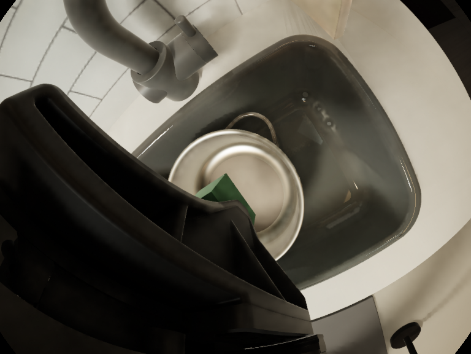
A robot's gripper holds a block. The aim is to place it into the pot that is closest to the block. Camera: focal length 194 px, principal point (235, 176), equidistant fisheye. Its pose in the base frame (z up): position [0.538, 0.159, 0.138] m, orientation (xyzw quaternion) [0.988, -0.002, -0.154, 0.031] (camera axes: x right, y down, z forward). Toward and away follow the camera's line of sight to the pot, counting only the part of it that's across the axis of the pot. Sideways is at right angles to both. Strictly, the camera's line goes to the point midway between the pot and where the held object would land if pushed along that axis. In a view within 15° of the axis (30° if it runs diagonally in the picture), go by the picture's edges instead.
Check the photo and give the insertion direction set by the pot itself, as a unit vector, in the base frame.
[0.00, 0.00, -1.00]
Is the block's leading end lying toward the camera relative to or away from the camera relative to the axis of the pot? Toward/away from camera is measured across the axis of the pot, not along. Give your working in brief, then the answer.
Leading end at (227, 202), pot at (226, 205)
Gap along the axis ≈ 9.0 mm
Pushed straight in, it lands at (231, 200)
Its miss has a component of 6.3 px toward the camera
Scale that way ≈ 1.16 px/mm
Offset = 6.3 / 1.16 = 5.4 mm
Answer: toward
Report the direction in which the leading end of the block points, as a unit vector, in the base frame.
[-0.13, 0.23, -0.97]
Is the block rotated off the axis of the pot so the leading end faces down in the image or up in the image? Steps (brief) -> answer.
Leading end at (227, 202)
10 mm back along its center line: (224, 208)
If it were straight, that would be at (222, 205)
The difference has a component of 3.7 px down in the image
At about 1.43 px/mm, that's 3.7 / 1.43 = 2.6 mm
Its back end leans asin(2.6 / 10) = 15° that way, so its leading end points up in the image
Answer: up
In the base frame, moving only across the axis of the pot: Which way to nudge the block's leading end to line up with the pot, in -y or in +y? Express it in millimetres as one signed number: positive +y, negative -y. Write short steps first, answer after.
Move down in the image ≈ 1.9 mm, along [0.50, -0.86, 0.00]
Move away from the camera ≈ 5.4 mm, along [-0.86, -0.50, 0.00]
y: 1.9 × -0.86 + 5.4 × -0.5 = -4.3 mm
Answer: -4.3
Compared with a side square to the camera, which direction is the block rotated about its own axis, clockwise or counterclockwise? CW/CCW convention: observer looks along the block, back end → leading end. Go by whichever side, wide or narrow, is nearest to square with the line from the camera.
clockwise
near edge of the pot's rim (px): (291, 168)
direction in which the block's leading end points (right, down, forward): [0.17, -0.29, 0.94]
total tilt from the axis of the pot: 15°
